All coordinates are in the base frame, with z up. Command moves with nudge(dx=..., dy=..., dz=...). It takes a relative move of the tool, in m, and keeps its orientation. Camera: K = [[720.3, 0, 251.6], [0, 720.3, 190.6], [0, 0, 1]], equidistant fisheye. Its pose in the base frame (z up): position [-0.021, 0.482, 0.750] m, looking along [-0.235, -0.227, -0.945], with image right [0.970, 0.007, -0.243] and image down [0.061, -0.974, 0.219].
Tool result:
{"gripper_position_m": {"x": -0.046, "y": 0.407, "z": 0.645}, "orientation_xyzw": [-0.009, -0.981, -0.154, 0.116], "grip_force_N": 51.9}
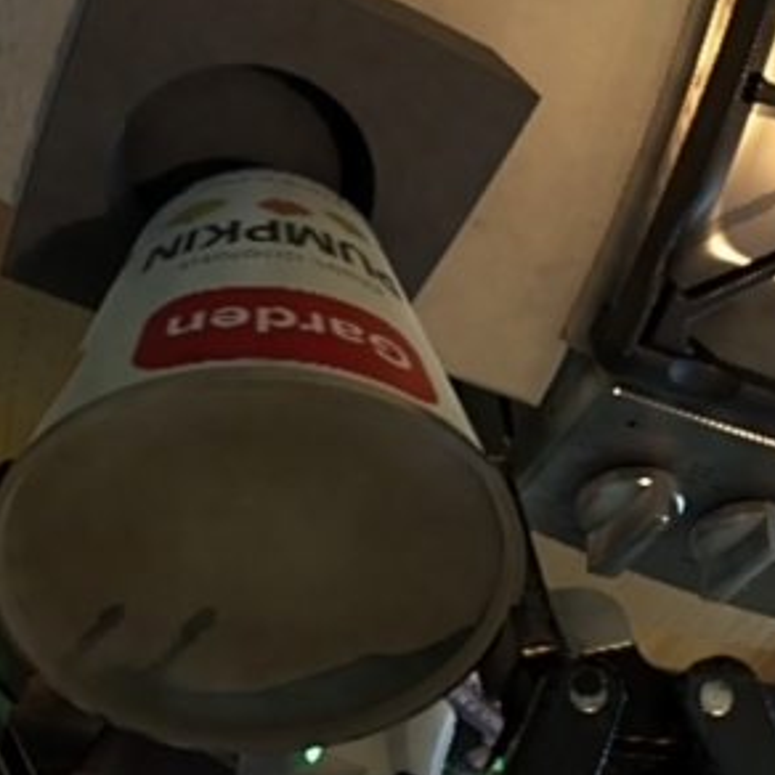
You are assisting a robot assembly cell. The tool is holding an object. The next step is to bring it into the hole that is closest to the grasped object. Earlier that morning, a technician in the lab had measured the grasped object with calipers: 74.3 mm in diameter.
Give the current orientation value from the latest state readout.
[-0.009, -0.981, -0.154, 0.116]

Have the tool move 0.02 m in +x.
nudge(dx=0.020, dy=0.000, dz=0.000)

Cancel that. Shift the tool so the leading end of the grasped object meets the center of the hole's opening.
nudge(dx=-0.007, dy=0.028, dz=-0.009)
